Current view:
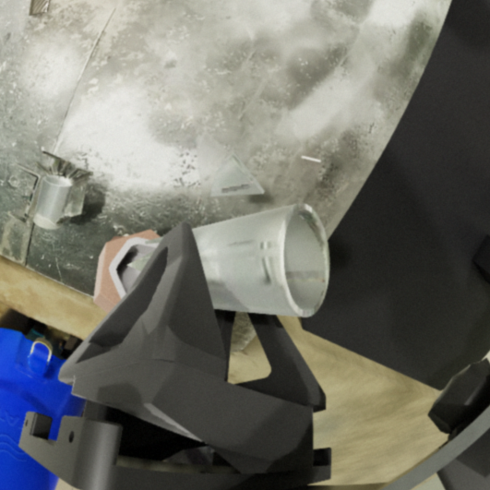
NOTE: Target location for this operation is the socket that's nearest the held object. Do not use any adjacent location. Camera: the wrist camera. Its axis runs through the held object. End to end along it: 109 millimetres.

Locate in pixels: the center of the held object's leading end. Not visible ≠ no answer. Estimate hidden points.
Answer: (152, 271)

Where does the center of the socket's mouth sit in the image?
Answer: (147, 274)

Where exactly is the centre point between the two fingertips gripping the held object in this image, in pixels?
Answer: (209, 251)

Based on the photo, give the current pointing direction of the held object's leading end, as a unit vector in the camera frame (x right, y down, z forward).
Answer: [-0.57, 0.02, 0.82]

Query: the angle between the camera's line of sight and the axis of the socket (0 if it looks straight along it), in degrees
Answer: 26

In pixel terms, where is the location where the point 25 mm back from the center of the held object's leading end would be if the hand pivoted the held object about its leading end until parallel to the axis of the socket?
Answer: (167, 257)

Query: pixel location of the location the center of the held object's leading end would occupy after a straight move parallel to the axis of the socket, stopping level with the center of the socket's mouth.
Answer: (147, 275)

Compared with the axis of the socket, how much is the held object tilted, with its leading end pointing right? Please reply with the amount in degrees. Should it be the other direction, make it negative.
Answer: -10

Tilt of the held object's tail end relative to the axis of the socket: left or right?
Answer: right

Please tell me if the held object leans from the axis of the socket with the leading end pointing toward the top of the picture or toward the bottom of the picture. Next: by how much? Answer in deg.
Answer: 14° up

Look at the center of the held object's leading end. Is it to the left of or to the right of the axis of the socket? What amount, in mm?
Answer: 0 mm

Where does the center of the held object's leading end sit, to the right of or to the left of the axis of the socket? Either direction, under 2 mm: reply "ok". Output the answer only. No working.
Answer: ok
